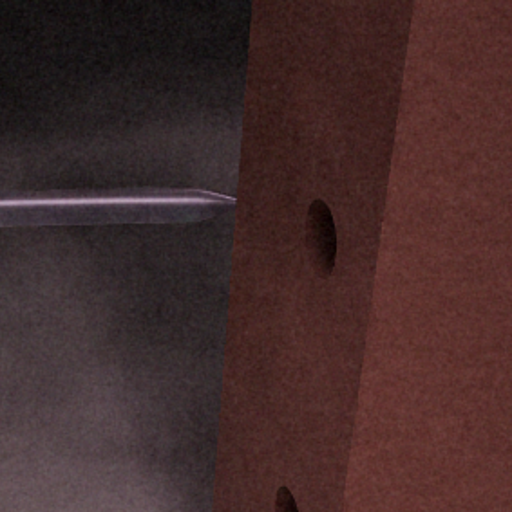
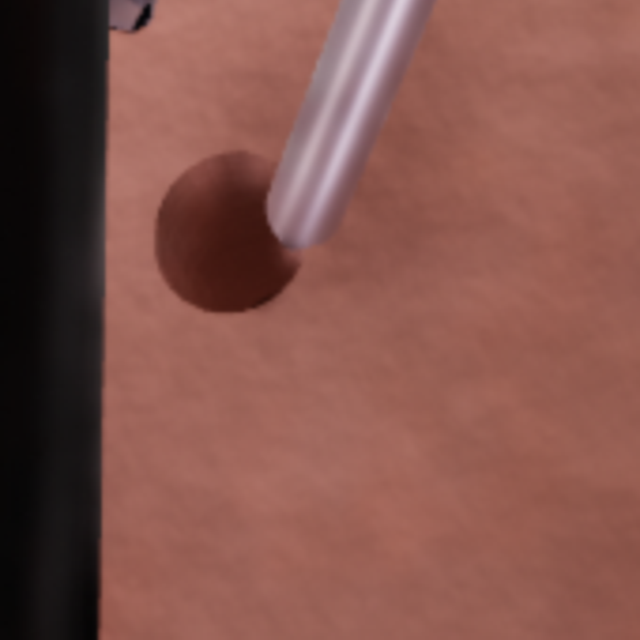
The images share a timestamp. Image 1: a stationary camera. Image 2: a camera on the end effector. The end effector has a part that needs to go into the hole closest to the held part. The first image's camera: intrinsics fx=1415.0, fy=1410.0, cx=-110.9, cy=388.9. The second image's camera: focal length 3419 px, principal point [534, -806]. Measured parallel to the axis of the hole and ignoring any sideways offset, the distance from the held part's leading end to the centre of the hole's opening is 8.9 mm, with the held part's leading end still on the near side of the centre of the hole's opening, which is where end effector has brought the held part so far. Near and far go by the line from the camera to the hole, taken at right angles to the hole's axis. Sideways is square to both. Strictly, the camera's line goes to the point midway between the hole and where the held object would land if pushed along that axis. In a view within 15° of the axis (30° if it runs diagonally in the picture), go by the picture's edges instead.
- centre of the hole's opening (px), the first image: [320, 239]
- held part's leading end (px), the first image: [235, 202]
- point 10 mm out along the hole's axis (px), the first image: [238, 248]
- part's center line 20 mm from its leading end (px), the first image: [68, 209]
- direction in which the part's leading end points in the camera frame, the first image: [0.98, -0.01, -0.20]
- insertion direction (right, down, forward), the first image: [0.99, -0.12, 0.08]
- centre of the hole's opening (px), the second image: [231, 231]
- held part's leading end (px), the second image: [293, 238]
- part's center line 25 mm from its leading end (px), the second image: [366, 48]
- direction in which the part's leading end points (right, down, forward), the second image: [-0.20, 0.62, 0.76]
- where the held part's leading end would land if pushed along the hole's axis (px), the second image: [314, 287]
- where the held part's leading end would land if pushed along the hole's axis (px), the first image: [308, 194]
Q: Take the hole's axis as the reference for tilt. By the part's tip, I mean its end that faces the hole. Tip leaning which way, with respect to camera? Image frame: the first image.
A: Toward the camera.
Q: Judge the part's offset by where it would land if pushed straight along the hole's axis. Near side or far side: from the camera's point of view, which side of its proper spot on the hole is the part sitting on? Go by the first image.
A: Far side
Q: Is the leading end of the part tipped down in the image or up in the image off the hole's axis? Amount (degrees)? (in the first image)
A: down, 5 degrees
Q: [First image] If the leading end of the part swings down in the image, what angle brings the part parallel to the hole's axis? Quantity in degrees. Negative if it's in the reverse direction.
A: -5
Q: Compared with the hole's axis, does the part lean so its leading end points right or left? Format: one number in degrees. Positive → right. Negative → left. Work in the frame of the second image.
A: -17
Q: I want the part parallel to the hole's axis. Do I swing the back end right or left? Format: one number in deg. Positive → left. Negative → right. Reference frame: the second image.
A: +17
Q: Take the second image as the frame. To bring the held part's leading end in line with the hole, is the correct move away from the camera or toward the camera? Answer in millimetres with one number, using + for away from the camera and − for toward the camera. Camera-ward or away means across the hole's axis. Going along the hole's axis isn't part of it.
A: +5.3
